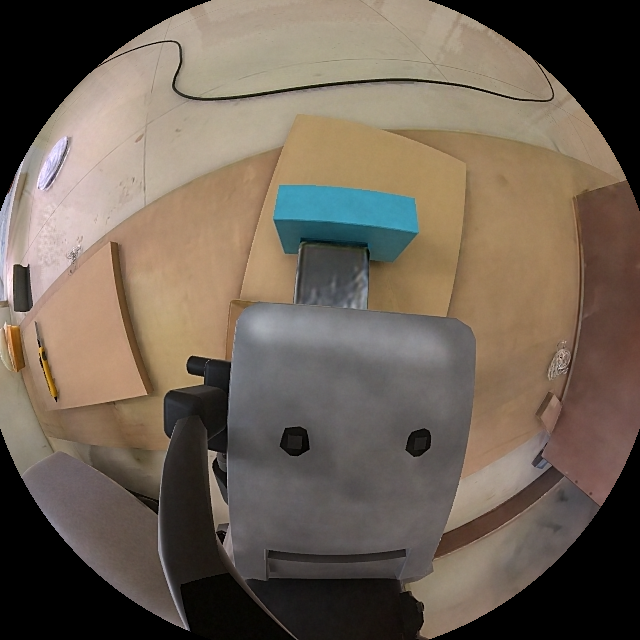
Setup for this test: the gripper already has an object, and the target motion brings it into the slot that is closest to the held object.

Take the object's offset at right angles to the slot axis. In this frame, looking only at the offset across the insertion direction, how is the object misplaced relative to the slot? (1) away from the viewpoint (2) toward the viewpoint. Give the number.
2

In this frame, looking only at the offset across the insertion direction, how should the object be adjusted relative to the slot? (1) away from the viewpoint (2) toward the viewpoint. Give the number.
1

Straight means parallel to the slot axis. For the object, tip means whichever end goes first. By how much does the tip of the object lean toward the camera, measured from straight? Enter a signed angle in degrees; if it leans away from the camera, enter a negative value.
3.1°

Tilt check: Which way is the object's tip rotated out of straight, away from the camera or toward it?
The tip is rotated 3.1° toward the camera.

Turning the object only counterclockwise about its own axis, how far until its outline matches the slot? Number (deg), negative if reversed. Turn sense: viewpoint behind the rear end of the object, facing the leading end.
0.0

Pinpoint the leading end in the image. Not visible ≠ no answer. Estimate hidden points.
[334, 247]

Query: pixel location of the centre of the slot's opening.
[334, 245]

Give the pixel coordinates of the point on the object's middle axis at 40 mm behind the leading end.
[331, 292]

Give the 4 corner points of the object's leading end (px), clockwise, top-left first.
[300, 240], [369, 247], [365, 254], [301, 248]

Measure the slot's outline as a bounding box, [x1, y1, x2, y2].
[297, 237, 373, 254]

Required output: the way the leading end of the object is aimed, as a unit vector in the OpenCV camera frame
[0.08, -0.99, 0.07]

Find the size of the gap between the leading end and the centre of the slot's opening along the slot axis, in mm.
3 mm

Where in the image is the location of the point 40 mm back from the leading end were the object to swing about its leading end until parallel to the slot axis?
[331, 292]

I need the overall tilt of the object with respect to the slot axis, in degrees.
3.2°
